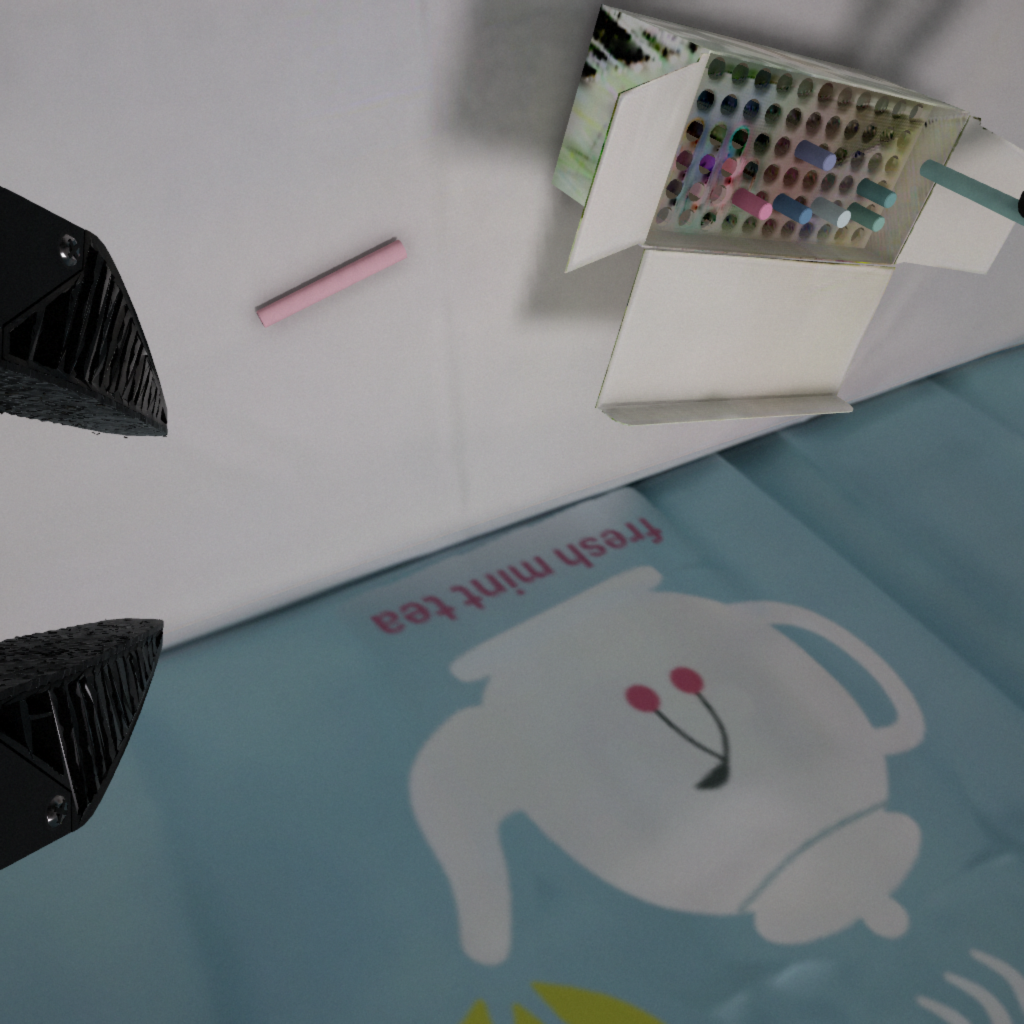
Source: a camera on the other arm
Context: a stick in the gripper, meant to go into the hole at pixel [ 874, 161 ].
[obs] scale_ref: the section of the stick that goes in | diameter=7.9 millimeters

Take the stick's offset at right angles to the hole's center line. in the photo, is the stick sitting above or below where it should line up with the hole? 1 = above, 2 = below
1

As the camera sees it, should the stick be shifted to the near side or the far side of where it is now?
the near side

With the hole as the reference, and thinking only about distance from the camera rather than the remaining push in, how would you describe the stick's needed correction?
Closer to the camera
